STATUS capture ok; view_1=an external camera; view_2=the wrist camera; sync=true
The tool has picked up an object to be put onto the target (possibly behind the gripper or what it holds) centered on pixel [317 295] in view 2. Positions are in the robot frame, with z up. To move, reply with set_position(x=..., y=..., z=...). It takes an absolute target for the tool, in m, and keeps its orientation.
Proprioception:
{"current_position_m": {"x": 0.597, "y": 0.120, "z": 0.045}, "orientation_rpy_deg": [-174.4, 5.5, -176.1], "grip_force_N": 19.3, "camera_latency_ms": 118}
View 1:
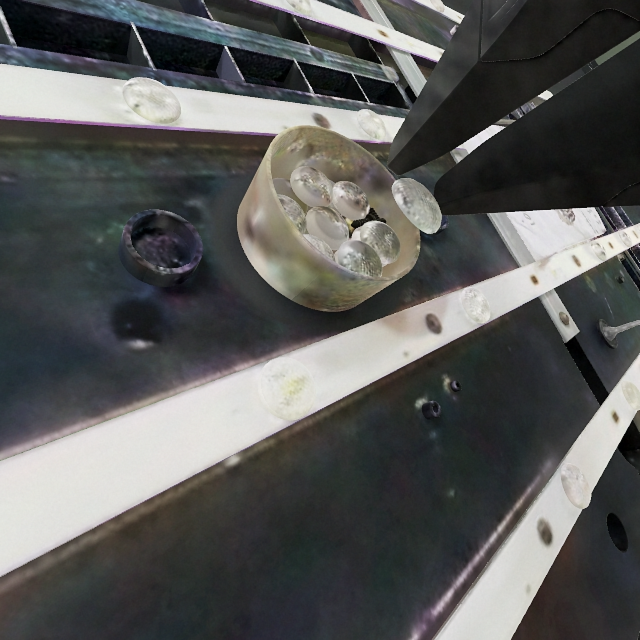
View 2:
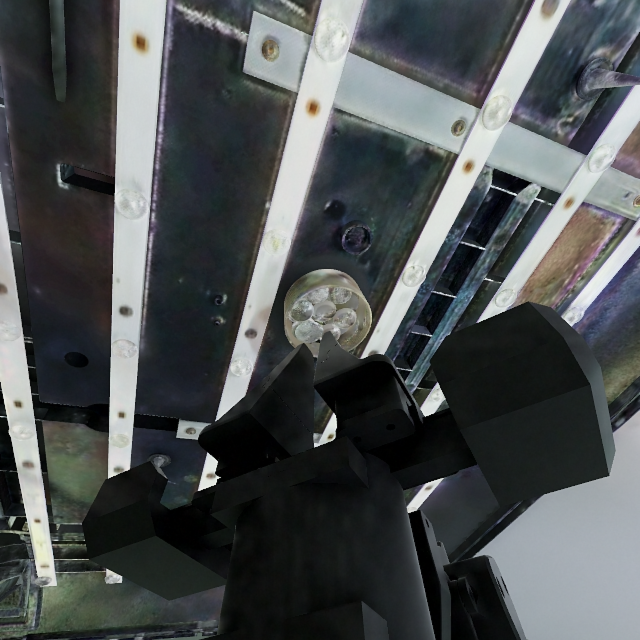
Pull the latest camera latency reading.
118 ms

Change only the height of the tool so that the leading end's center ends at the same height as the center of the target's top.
set_position(x=0.597, y=0.120, z=0.017)

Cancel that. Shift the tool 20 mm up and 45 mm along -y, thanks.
set_position(x=0.597, y=0.075, z=0.065)
